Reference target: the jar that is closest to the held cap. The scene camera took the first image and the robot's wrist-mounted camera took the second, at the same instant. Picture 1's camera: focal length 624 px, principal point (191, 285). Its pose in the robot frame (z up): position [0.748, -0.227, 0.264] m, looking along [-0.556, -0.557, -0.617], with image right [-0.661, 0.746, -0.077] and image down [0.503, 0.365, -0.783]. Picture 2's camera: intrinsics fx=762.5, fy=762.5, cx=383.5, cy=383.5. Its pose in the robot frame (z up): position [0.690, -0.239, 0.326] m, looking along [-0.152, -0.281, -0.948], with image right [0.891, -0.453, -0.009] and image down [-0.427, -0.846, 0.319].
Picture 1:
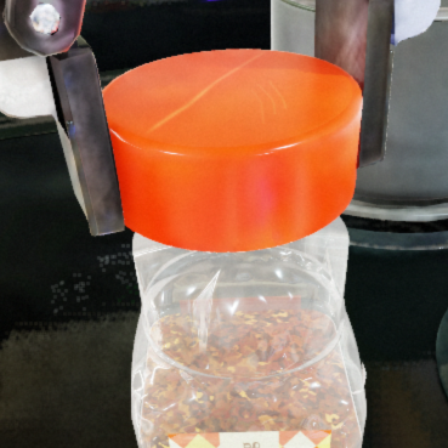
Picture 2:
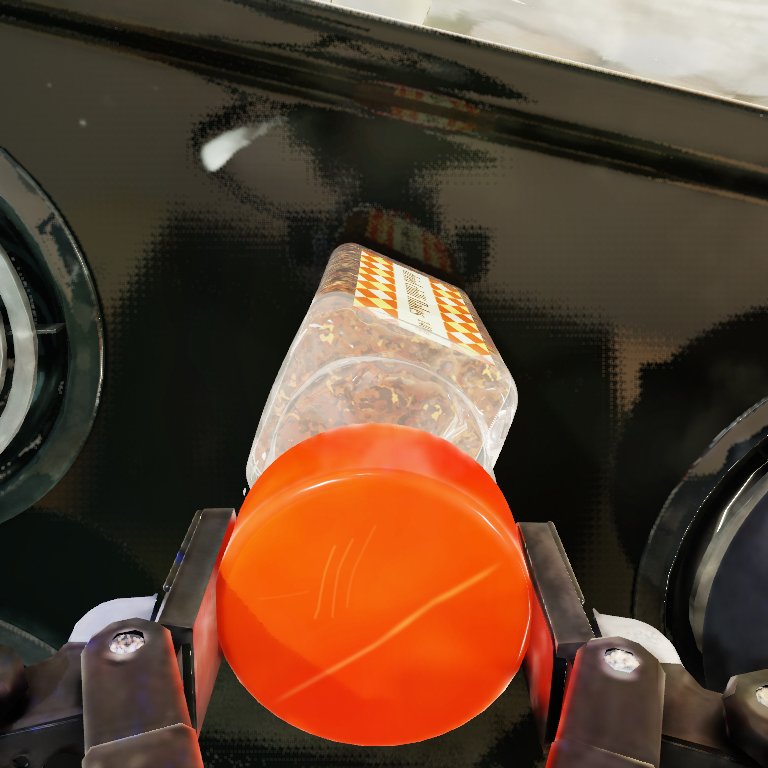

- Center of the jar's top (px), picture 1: (238, 235)
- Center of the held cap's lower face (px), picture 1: (229, 183)
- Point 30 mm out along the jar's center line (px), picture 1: (234, 112)
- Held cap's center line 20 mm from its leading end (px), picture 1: (226, 99)
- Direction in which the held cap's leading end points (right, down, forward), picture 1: [0.07, 0.78, 0.63]
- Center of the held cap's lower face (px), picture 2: (375, 554)
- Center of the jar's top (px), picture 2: (378, 505)
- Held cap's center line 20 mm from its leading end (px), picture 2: (372, 614)
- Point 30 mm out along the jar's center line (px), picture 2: (375, 587)
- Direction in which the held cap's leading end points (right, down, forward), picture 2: [0.01, -0.31, 0.95]
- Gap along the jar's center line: 11.1 mm
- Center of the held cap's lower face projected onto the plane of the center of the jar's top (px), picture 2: (376, 526)
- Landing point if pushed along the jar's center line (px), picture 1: (231, 224)
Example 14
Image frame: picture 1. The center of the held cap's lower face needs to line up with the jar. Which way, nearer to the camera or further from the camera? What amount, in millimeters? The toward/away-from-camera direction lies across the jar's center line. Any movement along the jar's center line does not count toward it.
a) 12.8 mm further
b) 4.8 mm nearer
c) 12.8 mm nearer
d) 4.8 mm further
b
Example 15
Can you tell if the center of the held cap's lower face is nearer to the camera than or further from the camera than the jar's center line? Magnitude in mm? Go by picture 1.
Further, 4.8 mm
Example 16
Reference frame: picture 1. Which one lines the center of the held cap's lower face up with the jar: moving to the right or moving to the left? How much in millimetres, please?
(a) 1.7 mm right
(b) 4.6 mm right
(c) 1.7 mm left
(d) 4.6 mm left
a
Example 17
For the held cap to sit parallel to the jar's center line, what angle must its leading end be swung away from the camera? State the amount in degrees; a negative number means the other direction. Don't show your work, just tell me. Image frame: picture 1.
-1
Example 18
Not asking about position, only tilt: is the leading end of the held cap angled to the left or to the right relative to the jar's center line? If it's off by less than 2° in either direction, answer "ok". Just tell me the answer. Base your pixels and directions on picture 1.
ok
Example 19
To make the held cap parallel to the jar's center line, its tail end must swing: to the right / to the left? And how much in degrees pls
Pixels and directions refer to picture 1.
Left, 1°
